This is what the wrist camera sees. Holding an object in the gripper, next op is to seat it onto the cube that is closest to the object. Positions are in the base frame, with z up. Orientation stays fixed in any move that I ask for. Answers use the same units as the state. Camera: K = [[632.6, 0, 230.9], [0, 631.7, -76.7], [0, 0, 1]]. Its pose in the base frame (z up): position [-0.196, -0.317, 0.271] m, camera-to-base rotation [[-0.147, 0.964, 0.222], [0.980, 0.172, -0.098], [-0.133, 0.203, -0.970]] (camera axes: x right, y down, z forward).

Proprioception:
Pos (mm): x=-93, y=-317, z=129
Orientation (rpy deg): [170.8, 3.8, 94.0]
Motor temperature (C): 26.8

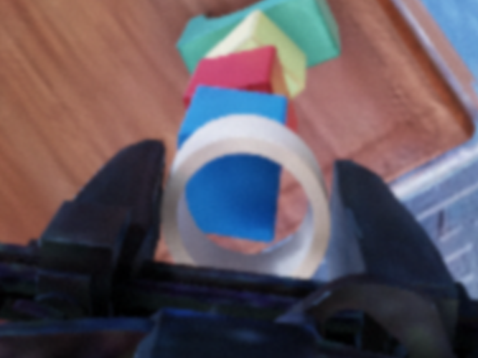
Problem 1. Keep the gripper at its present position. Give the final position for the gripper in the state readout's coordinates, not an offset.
x=-93, y=-317, z=129
